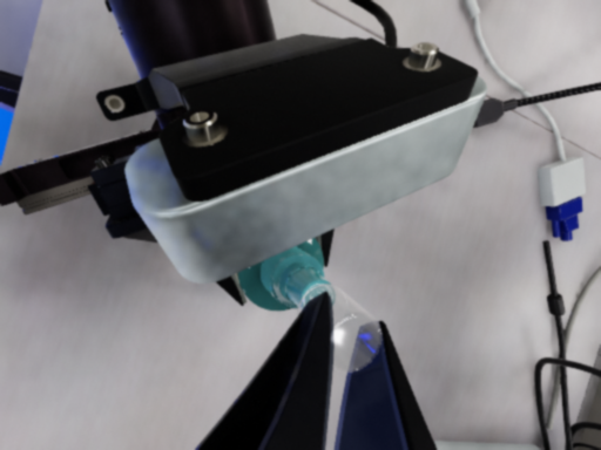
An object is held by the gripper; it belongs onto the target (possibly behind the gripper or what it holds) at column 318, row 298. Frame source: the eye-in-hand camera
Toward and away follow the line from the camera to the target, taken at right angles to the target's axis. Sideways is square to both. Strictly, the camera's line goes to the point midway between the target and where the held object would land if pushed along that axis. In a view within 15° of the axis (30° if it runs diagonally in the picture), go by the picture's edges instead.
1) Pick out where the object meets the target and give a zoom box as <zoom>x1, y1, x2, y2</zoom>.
<zoom>270, 240, 390, 360</zoom>
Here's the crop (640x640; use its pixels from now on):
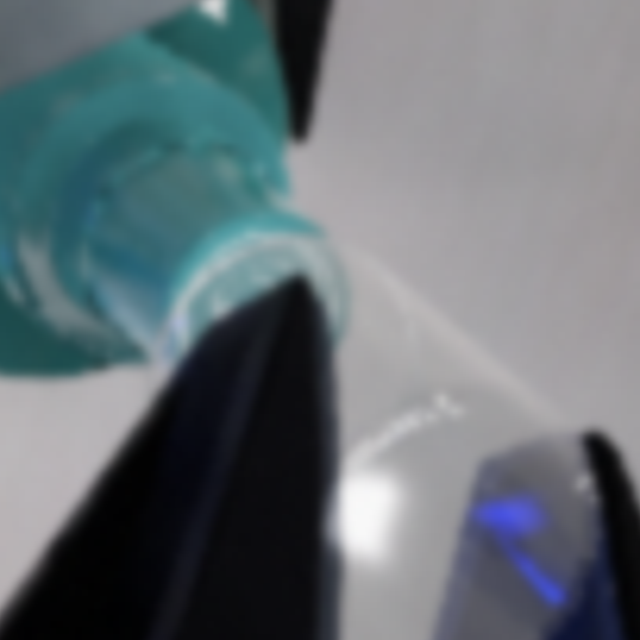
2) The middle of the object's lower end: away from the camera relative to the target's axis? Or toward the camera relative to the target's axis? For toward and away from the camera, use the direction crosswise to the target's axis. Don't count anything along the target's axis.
away
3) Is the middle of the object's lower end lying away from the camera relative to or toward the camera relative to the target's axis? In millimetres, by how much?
away, 4 mm
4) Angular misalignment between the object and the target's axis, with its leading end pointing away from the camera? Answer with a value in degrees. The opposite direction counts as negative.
0
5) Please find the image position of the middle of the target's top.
[261, 313]
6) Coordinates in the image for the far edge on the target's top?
[327, 375]
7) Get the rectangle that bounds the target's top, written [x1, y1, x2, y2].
[162, 213, 354, 412]
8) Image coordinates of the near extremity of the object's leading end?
[187, 286]
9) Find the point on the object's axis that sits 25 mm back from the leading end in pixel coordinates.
[452, 549]
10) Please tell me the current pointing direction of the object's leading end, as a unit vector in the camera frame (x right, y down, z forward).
[-0.30, -0.13, 0.94]
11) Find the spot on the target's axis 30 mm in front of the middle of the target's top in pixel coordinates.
[473, 503]
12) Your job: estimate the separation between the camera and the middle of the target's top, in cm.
12.1 cm
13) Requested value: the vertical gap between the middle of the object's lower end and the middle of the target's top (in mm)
2 mm
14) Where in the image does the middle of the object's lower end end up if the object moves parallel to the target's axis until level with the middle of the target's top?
[276, 368]
